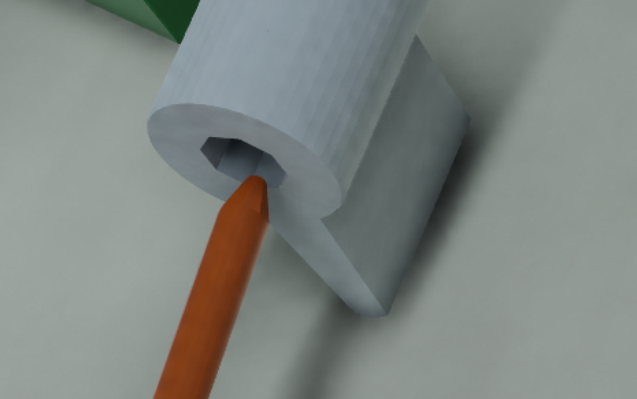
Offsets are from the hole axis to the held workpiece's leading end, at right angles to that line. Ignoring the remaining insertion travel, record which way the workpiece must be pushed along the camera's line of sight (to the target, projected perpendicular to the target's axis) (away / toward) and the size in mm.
Toward, 2.6 mm
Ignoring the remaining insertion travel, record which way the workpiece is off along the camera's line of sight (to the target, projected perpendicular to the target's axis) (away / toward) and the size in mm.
Away, 2.6 mm
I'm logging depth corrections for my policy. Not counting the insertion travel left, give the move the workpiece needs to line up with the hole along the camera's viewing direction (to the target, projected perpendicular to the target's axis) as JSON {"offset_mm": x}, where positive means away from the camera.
{"offset_mm": -2.6}
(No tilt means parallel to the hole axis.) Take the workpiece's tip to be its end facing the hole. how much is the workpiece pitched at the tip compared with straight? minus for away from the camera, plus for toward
-4.9°
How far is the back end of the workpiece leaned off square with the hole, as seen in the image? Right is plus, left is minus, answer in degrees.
3.8°
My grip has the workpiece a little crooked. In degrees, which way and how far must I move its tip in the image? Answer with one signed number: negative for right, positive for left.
-3.8°
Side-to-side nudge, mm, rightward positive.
-2.5 mm
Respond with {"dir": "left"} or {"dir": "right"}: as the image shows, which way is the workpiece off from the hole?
{"dir": "right"}
